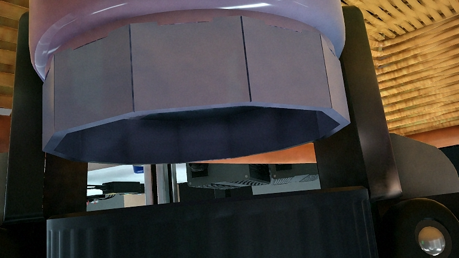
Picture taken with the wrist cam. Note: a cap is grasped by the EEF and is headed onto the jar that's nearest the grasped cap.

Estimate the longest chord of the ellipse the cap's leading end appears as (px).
322
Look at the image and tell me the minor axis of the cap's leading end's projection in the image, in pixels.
4
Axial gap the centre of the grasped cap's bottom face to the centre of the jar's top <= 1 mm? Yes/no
No
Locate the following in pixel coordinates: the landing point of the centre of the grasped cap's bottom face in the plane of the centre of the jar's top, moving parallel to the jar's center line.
(206, 151)
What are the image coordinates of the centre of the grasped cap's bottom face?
(211, 201)
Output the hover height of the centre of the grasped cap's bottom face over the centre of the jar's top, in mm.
8.8
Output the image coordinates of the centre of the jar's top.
(201, 144)
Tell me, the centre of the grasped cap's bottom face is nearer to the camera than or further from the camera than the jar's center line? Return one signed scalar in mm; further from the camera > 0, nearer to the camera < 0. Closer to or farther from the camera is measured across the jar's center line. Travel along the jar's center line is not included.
7.9
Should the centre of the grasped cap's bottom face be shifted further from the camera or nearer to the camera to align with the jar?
Nearer
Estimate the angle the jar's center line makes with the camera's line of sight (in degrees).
80
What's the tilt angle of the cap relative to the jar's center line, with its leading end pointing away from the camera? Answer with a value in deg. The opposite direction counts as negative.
-1
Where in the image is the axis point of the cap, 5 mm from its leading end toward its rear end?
(213, 230)
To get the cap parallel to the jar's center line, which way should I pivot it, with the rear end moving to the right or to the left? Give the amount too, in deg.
1 degree right
